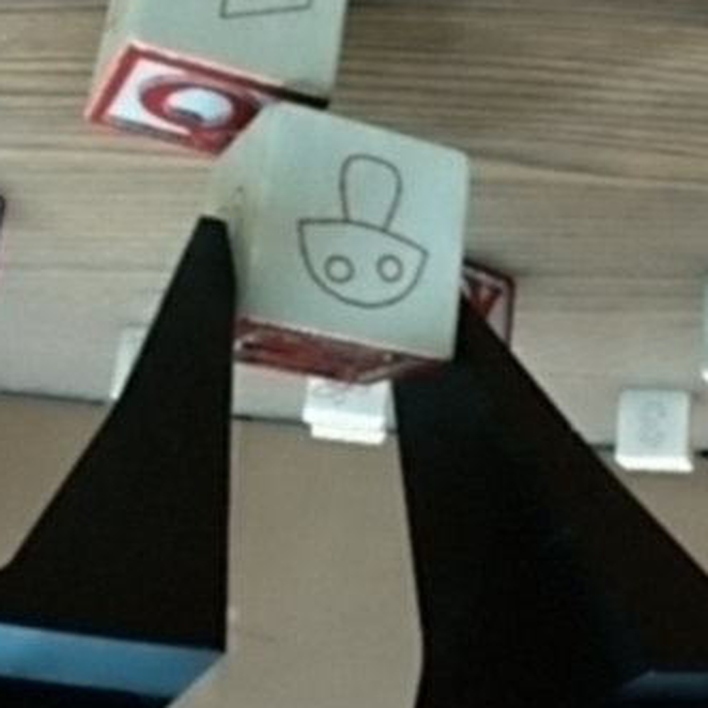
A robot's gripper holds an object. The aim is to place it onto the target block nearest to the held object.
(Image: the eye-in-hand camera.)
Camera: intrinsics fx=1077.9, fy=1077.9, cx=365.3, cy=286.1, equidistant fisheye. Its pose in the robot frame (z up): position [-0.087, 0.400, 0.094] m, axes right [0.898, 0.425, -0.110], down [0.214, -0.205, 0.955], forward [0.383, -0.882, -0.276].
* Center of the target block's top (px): (200, 112)
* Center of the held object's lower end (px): (336, 157)
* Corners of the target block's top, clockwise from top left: (125, 41), (337, 102), (261, 169), (81, 121)
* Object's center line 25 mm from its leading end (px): (314, 323)
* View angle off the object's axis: 68 degrees
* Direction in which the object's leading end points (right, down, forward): [0.11, -0.96, 0.26]
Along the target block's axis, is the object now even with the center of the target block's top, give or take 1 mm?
No
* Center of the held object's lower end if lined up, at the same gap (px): (197, 131)
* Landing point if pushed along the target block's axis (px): (338, 138)
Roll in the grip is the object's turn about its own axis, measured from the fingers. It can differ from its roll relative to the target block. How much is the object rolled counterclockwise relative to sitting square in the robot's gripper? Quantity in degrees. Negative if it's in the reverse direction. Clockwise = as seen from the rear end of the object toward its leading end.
0
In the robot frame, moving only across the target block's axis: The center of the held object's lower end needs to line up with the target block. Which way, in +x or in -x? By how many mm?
-x, 20.2 mm
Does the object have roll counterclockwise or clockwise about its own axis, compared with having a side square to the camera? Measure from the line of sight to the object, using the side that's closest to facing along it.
Clockwise
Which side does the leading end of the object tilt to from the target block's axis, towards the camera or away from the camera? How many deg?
Towards, 1 degree
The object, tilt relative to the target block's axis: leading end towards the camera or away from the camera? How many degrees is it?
Towards, 1 degree
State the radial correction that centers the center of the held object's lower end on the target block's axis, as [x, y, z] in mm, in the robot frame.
[-20.2, -4.2, 0.0]
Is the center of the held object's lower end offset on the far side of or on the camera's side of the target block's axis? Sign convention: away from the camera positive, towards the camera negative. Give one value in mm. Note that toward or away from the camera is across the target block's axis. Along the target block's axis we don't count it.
+1.8
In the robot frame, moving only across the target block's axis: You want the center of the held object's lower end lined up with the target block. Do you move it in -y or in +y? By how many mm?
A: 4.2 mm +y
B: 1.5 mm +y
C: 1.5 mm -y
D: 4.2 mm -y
D
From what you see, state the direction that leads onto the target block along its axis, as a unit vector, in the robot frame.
[0.00, 0.00, -1.00]
